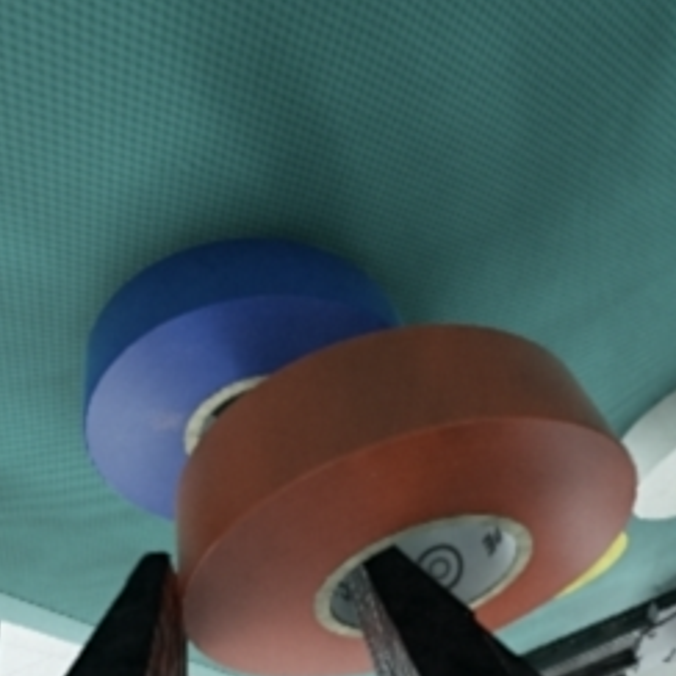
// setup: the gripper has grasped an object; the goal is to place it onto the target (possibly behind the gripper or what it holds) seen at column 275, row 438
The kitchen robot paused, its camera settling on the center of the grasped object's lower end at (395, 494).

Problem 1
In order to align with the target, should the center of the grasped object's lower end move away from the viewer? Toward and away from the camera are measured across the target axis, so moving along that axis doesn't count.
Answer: yes
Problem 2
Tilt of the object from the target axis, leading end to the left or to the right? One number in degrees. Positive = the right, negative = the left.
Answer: 1
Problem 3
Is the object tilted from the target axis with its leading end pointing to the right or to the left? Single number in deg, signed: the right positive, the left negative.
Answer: 1
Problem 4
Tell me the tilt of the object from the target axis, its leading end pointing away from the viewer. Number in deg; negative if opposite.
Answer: 3
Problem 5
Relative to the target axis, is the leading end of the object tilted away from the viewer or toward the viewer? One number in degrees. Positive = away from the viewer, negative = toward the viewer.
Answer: 3
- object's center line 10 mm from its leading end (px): (411, 538)
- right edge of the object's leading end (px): (580, 441)
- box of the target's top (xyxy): [83, 294, 428, 531]
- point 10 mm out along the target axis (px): (283, 473)
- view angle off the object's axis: 55°
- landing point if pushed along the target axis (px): (355, 388)
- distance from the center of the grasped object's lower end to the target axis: 21 mm
